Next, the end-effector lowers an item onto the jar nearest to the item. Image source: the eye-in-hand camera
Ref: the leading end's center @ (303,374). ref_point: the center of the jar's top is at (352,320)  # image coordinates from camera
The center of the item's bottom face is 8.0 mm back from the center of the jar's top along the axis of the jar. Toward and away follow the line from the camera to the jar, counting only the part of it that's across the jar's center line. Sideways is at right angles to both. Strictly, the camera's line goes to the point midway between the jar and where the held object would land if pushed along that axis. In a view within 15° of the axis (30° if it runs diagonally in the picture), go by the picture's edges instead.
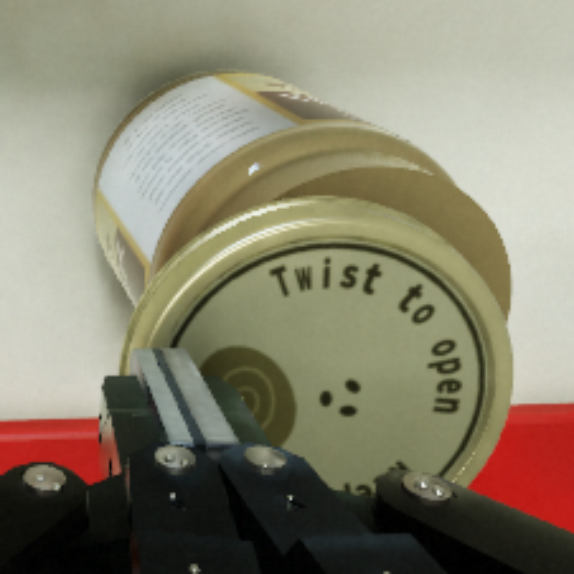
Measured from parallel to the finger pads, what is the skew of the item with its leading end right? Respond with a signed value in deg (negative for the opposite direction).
-1
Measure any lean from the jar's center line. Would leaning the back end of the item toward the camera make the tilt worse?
Yes
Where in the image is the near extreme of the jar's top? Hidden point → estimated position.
(253,213)
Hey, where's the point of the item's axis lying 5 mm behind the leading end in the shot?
(313,386)
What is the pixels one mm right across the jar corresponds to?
5.0
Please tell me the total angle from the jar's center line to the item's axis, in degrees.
7 degrees
